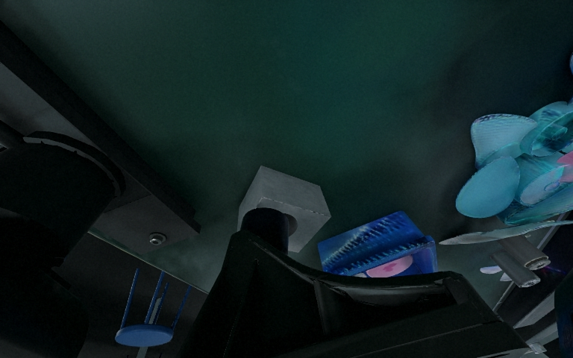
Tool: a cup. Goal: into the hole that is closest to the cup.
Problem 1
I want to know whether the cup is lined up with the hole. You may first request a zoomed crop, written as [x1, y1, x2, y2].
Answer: [180, 150, 320, 290]
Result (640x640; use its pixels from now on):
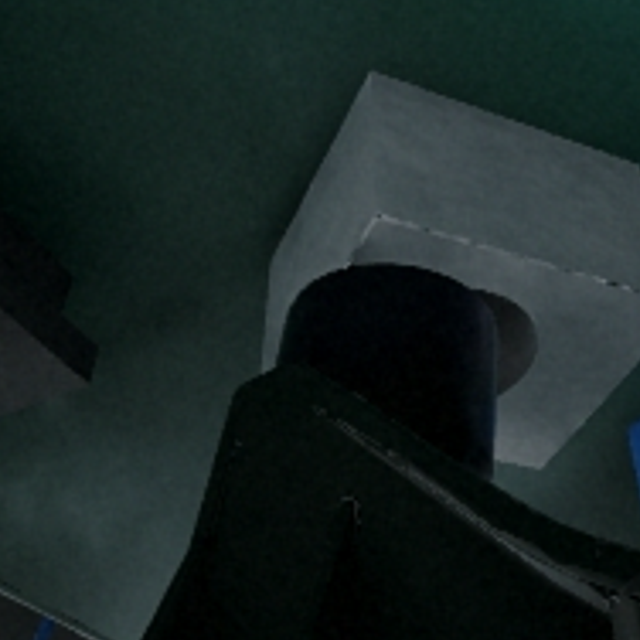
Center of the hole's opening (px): (443, 354)
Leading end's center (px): (392, 327)
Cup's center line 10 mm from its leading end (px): (386, 377)
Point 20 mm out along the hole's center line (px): (451, 440)
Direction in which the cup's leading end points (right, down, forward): [0.04, -0.68, 0.73]
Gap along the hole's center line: 12.5 mm
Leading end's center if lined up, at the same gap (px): (448, 406)
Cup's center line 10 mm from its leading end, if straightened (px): (394, 374)
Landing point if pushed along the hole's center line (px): (390, 275)

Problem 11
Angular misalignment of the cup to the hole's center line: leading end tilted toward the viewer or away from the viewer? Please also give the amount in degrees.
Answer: 5° toward

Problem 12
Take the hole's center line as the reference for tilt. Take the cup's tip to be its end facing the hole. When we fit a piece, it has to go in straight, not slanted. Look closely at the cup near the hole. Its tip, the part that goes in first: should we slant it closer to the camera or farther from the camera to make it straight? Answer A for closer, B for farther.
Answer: B

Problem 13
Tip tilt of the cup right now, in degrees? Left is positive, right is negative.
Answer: -9°

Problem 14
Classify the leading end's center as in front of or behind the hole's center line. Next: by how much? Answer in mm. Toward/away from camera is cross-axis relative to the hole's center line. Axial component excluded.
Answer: 25.0 mm in front
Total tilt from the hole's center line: 10°
